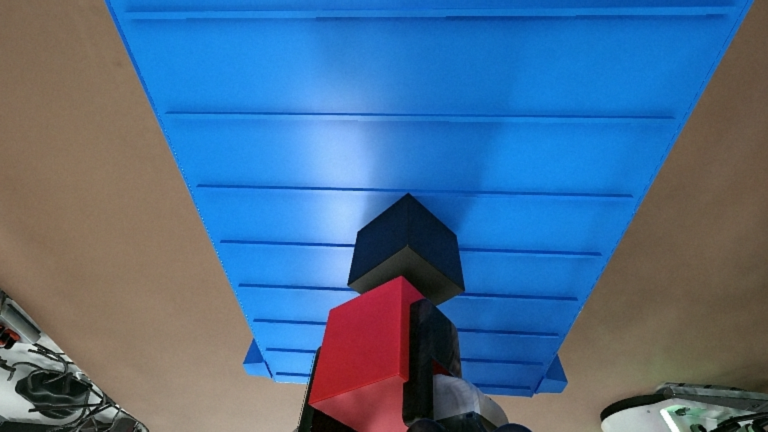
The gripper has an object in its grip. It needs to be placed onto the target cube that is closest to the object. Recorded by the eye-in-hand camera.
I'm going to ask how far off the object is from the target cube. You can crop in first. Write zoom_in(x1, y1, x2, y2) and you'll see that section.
zoom_in(280, 190, 520, 430)
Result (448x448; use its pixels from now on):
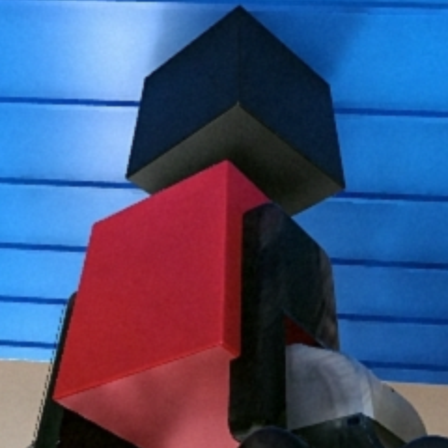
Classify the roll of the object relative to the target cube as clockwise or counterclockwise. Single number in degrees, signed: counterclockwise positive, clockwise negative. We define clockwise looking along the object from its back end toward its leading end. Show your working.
Across its leading end, its midline runs from (146,264) to (280,208)
Matched to the target cube, that would run from (153,269) to (273,202)
So it's rolled about 7° clockwise
So: -7
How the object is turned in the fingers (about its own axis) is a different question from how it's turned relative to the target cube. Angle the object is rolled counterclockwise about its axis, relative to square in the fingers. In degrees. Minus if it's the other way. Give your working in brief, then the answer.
Across its leading end, its midline runs from (146,264) to (280,208)
Square in the fingers, that would run from (149,266) to (278,206)
So it's rolled about 2° clockwise
So: -2
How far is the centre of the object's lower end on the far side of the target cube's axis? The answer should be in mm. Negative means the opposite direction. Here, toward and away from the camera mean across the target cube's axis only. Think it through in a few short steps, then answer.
Leading end at (209,237), target cube at (234,184)
Gap along the axis ≈ 12.7 mm
Pushed straight on, it lands at (212,190)
Its miss has a component of 7.2 px away from the camera
Scale that way ≈ 2.91 px/mm
Offset = 7.2 / 2.91 = 2.5 mm
So: +2.5
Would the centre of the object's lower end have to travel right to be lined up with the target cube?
yes
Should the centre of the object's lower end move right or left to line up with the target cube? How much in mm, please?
4.9 mm right
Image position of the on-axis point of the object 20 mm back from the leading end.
(205,329)
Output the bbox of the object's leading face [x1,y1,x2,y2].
[91, 157, 326, 301]
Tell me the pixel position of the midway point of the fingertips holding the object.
(207,272)
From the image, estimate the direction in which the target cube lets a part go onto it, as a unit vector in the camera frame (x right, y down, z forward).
[0.07, -0.61, 0.79]
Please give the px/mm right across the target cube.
4.5
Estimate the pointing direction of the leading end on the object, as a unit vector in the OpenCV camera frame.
[0.06, -0.61, 0.79]
